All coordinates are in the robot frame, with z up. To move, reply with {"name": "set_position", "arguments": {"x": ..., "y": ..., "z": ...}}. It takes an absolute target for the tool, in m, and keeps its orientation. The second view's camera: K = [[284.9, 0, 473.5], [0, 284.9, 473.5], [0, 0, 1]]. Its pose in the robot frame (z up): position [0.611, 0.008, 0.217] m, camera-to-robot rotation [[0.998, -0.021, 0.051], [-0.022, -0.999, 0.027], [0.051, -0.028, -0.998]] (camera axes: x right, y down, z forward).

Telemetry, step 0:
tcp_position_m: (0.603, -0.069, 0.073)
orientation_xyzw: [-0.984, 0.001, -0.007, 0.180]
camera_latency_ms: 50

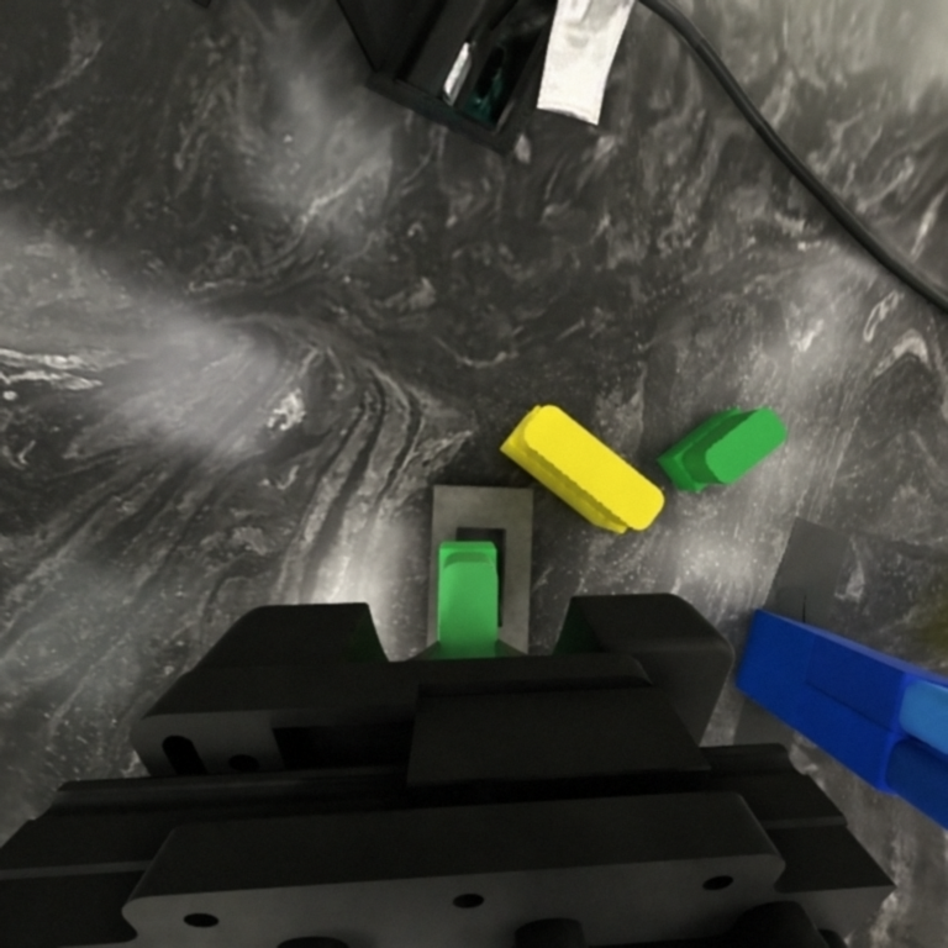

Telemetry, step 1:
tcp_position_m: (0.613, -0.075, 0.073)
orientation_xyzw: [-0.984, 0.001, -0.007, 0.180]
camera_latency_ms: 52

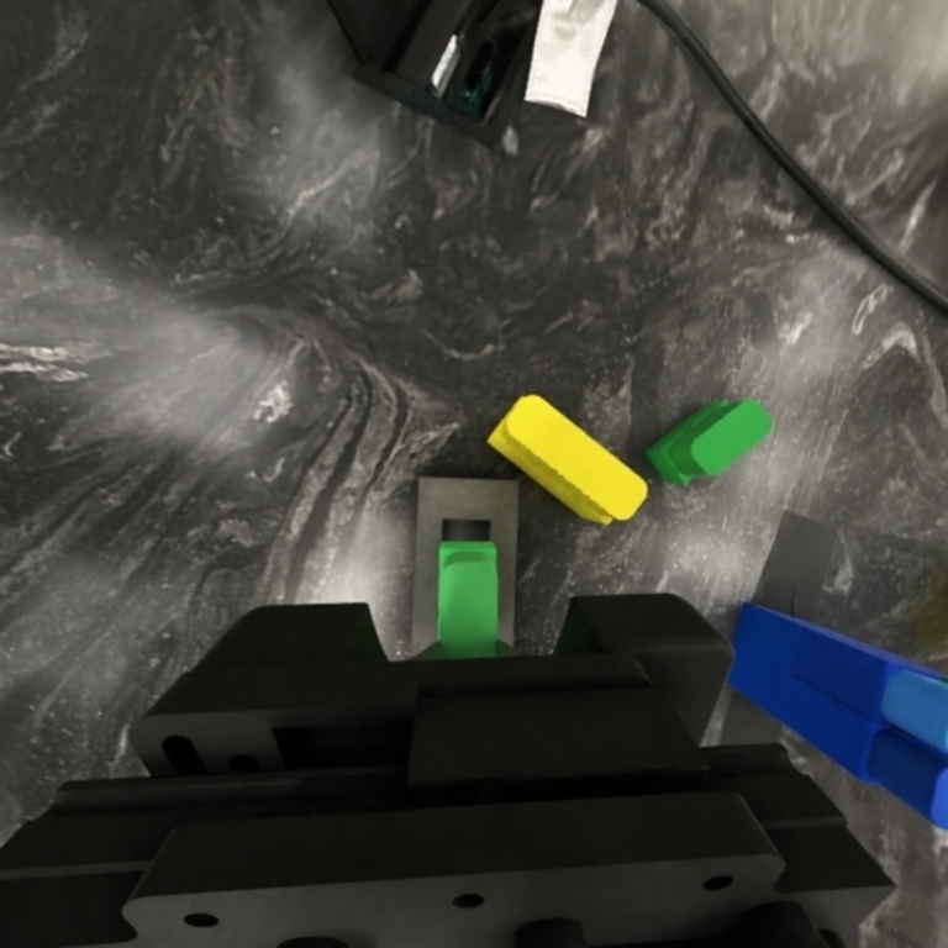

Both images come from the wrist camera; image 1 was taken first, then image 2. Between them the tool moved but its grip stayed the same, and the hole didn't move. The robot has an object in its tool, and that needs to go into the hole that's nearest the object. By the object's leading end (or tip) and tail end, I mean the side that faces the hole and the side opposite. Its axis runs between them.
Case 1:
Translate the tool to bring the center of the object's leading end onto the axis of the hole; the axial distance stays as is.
{"name": "set_position", "arguments": {"x": 0.612, "y": -0.065, "z": 0.073}}
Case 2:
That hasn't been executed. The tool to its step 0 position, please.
{"name": "set_position", "arguments": {"x": 0.603, "y": -0.069, "z": 0.073}}
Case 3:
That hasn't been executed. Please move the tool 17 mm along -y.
{"name": "set_position", "arguments": {"x": 0.613, "y": -0.092, "z": 0.073}}
